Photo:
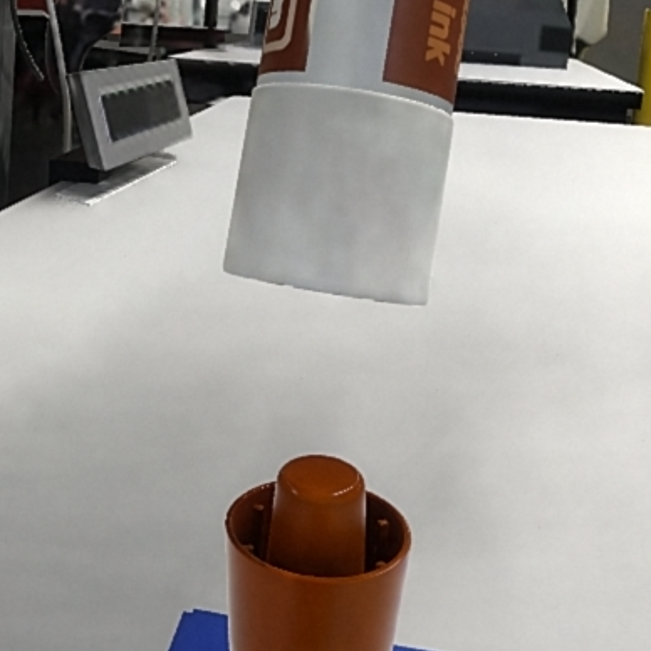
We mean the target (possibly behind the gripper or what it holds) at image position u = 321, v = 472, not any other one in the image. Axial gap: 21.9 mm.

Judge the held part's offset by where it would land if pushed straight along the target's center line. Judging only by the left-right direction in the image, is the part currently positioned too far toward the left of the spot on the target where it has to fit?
Yes
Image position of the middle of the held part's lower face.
[323, 289]
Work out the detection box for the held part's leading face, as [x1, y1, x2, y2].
[221, 271, 427, 307]
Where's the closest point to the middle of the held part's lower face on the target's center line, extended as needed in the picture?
[336, 260]
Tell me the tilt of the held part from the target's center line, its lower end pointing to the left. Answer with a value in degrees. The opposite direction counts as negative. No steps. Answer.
5
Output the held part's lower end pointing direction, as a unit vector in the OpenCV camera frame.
[-0.16, 0.98, -0.11]
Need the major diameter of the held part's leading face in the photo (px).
208 px
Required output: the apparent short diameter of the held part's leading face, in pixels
8 px
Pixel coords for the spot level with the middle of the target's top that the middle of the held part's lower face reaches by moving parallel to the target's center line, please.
[307, 523]
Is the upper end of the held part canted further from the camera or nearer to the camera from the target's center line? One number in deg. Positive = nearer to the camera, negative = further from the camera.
-16
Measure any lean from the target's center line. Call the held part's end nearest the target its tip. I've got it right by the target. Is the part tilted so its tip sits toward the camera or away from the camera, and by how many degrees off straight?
Tip toward the camera, 16°
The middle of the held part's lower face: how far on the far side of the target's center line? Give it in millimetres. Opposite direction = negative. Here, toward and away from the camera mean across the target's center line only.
-9
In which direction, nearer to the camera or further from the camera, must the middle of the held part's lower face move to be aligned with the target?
further
